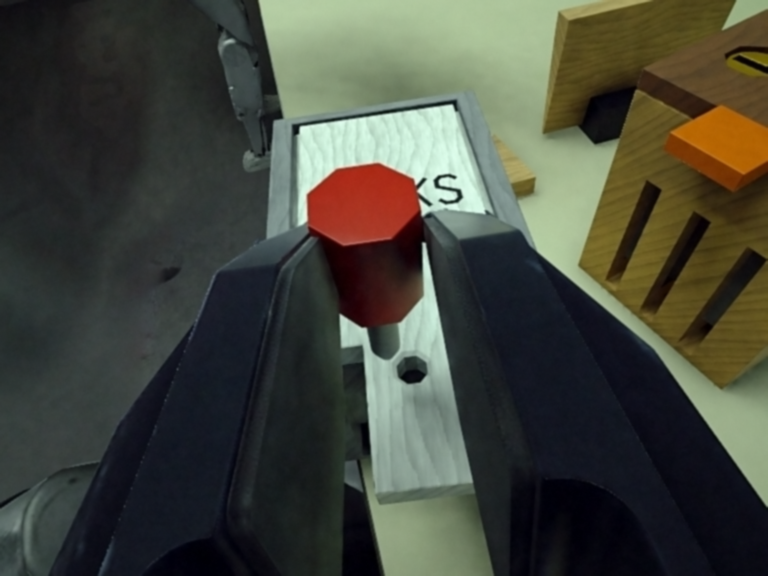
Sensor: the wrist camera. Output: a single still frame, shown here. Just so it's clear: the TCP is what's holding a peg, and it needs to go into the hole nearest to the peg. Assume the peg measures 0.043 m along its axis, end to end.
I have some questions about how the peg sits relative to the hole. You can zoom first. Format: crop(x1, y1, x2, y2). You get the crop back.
crop(270, 190, 510, 430)
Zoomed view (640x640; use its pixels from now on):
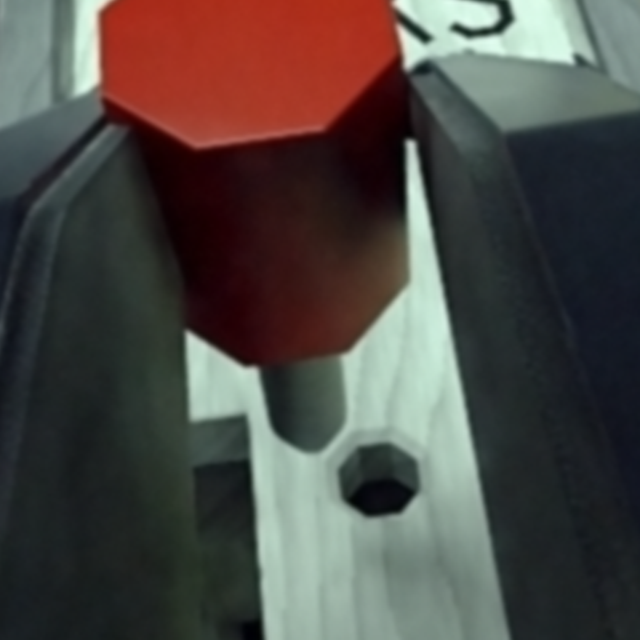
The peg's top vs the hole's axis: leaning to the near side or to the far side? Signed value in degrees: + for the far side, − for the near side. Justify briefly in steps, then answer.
If it were straight, the peg would be seen about 30° from end-on
It's seen about 29° from end-on
Its top leans 30 - 29 = 1° to the near side, so its bottom points to the far side
Answer: -1
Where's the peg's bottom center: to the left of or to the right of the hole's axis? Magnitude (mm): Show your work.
Bottom at [311, 437], hole at [378, 473]
Gap along the axis ≈ 14.9 mm
Pushed straight in, it lands at [328, 523]
Its miss has a component of 56.7 px left
Scale that way ≈ 11.55 px/mm
Offset = 56.7 / 11.55 = 4.9 mm
Answer: 4.9 mm left
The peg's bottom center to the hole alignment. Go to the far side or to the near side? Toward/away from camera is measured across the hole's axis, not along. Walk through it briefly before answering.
Bottom at [311, 437], hole at [378, 473]
Gap along the axis ≈ 14.9 mm
Pushed straight in, it lands at [328, 523]
Its miss has a component of 41.3 px to the near side
Scale that way ≈ 10.46 px/mm
Offset = 41.3 / 10.46 = 3.9 mm
Answer: far side
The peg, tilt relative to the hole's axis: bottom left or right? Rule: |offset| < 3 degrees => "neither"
neither
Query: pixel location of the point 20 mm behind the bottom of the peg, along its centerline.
[287, 289]
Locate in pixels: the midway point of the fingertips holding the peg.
[271, 156]
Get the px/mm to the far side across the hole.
10.2
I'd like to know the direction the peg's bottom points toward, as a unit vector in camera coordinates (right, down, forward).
[0.08, 0.59, 0.81]
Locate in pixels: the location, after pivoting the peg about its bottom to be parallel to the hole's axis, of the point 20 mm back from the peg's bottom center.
[281, 284]
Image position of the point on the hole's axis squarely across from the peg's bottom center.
[367, 384]
